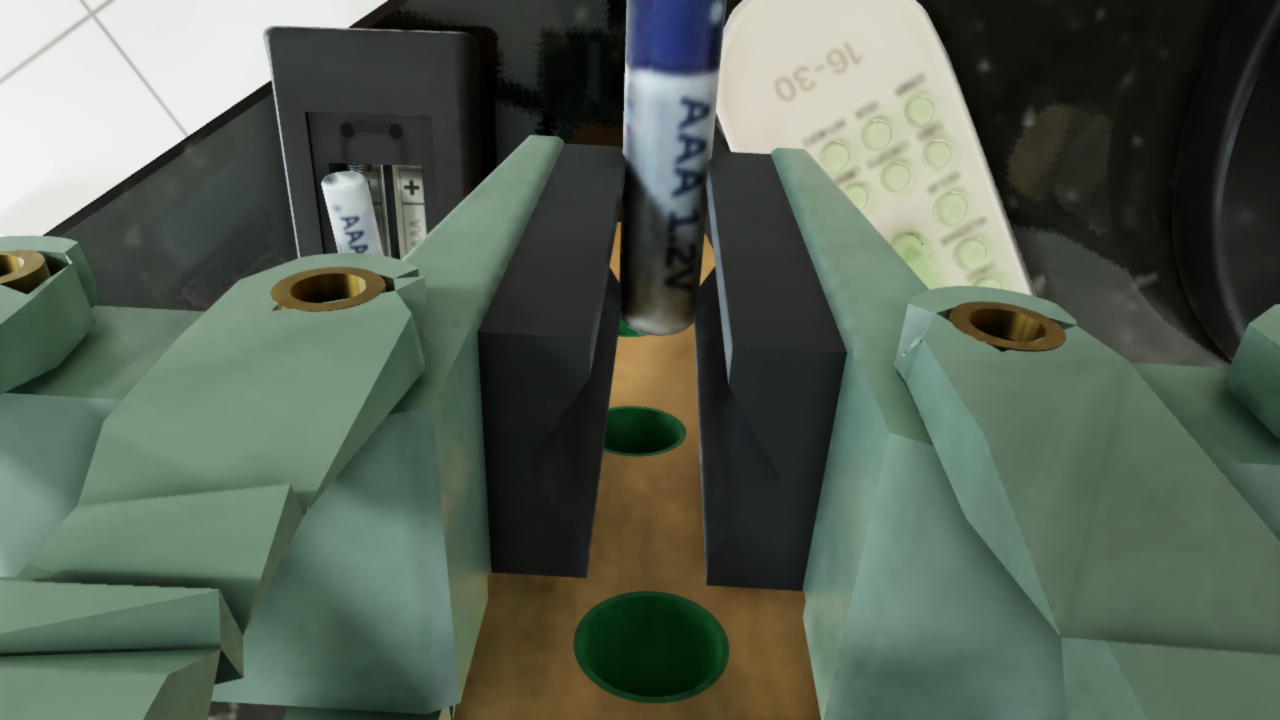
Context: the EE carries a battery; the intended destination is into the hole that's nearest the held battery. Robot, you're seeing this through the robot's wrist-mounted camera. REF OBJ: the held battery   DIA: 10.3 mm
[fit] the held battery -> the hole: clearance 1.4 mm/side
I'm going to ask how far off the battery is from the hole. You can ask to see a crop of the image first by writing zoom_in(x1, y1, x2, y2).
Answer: zoom_in(360, 0, 960, 600)
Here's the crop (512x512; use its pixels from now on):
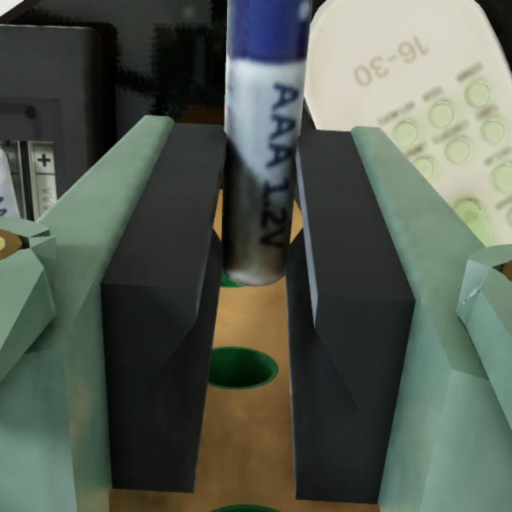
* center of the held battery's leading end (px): [253, 271]
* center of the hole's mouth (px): [234, 366]
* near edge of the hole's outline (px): [232, 387]
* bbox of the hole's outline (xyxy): [193, 348, 273, 387]
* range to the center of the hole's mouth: 11.5 cm
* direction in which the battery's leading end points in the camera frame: [-0.04, 0.81, 0.59]
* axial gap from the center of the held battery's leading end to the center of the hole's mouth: 16.6 mm
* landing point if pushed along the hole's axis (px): [248, 366]
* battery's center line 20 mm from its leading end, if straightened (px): [261, 140]
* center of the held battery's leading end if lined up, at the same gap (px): [238, 271]
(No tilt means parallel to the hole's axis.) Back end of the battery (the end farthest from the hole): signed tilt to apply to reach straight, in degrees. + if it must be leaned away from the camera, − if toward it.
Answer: 12.0°
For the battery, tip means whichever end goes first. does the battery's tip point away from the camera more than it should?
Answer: yes
